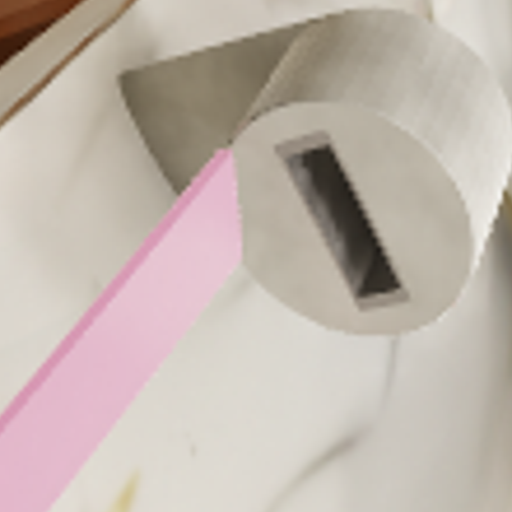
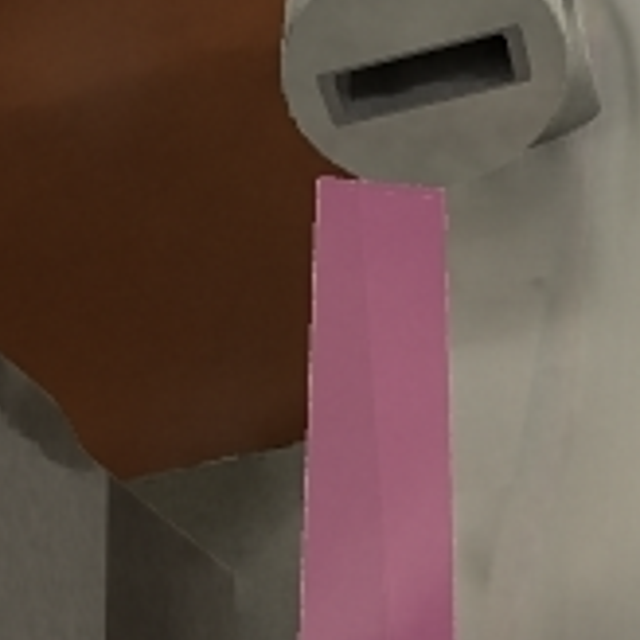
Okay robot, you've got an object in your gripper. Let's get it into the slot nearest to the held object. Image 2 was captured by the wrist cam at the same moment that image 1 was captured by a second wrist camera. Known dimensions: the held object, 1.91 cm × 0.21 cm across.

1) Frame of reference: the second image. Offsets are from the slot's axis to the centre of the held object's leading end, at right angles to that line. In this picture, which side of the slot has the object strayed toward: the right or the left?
It has strayed toward the left.

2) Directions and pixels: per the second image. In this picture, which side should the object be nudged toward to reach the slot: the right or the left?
It should be nudged toward the right.

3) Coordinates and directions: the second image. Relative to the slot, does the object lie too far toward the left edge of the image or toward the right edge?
It lies too far toward the left edge.

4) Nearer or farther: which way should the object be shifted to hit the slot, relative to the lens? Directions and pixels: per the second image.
Nearer

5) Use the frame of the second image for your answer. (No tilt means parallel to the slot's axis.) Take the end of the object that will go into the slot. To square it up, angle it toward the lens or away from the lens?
Away from the lens

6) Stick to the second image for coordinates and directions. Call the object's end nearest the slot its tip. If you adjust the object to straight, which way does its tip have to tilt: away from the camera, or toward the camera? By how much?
Away from the camera, 5 degrees

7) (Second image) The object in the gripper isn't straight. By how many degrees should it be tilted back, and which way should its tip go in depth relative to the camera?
5°, tip away from the camera

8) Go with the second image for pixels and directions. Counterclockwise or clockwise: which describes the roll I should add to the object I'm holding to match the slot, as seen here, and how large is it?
Counterclockwise, 26°.

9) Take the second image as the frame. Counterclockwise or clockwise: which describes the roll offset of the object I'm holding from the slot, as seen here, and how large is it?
Clockwise, 26°.

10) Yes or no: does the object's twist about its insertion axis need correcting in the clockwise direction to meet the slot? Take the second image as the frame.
No
